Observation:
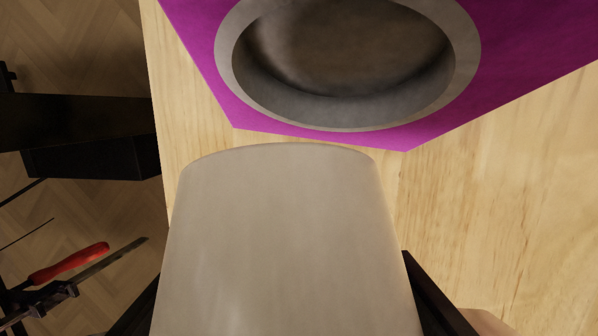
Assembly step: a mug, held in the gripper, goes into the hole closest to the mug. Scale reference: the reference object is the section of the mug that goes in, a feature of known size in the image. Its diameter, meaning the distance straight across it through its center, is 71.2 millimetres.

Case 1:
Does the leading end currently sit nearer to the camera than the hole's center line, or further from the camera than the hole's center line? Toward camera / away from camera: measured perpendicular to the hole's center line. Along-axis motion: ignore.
further
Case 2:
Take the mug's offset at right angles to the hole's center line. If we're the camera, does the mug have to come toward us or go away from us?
toward us
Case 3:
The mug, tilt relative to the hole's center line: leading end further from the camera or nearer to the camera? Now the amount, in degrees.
6.6° further
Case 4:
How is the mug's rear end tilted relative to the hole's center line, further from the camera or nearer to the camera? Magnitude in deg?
6.6° nearer
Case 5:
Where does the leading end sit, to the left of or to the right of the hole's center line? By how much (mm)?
15.2 mm left
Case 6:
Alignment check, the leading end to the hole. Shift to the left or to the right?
right
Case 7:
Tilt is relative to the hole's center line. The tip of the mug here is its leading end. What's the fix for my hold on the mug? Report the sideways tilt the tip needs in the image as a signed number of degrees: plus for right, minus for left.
11.0°
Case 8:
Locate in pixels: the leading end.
(282, 178)
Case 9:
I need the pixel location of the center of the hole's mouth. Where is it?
(334, 89)
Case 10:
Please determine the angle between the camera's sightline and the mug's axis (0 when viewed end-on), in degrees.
74.4
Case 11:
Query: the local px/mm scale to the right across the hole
2.7
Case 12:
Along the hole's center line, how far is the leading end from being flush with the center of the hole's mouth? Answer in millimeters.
33.6 mm
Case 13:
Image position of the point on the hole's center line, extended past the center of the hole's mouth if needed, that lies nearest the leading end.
(325, 179)
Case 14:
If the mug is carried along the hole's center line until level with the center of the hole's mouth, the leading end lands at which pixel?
(293, 97)
